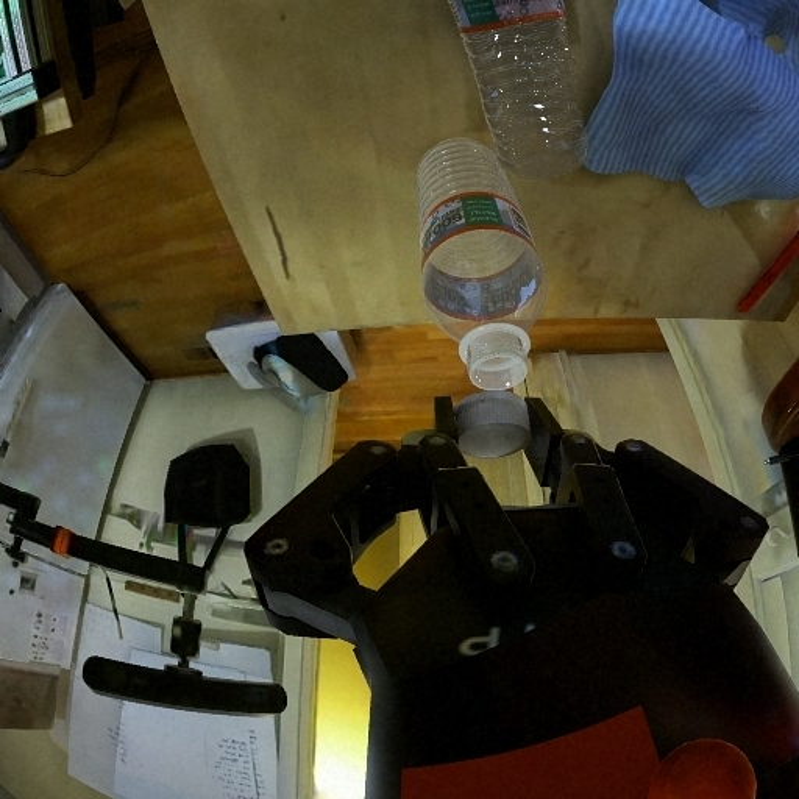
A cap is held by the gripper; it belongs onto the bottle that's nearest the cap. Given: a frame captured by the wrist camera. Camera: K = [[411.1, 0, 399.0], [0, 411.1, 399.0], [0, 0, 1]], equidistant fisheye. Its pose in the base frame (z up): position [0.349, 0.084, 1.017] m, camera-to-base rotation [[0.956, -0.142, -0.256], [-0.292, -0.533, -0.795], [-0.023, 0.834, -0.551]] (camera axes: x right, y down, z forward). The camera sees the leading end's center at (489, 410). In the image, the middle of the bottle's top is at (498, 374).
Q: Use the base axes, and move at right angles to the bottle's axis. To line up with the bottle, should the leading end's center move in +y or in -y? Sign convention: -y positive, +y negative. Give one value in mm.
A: -2

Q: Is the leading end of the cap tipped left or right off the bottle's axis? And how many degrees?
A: left, 1 deg

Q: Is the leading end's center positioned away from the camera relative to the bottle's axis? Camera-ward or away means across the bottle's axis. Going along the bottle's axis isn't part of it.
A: yes

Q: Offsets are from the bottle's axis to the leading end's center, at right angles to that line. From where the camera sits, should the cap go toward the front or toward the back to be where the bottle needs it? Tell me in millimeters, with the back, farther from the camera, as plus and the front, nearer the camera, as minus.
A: -2 mm

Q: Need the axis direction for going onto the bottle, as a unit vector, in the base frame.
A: [0.00, 0.00, -1.00]

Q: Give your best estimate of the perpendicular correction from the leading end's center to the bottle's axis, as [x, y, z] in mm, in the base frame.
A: [5.7, 1.9, 0.0]

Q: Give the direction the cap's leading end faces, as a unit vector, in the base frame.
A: [-0.01, -0.01, -1.00]

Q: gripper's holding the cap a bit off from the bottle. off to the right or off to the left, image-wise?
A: to the left

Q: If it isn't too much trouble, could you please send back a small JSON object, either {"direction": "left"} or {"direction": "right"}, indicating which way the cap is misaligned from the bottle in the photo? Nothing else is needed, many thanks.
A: {"direction": "left"}

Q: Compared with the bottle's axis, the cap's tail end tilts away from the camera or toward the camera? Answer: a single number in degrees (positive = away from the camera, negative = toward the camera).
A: -1

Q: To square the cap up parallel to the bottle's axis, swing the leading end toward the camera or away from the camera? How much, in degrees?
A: toward, 1 deg
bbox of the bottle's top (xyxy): [469, 355, 527, 390]
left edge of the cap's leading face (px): (452, 415)
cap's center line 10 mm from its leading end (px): (492, 432)
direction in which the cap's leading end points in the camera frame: [0.02, -0.82, 0.56]
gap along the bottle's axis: 16 mm
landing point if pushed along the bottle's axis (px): (486, 378)
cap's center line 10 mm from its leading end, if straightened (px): (492, 432)
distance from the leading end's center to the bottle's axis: 6 mm
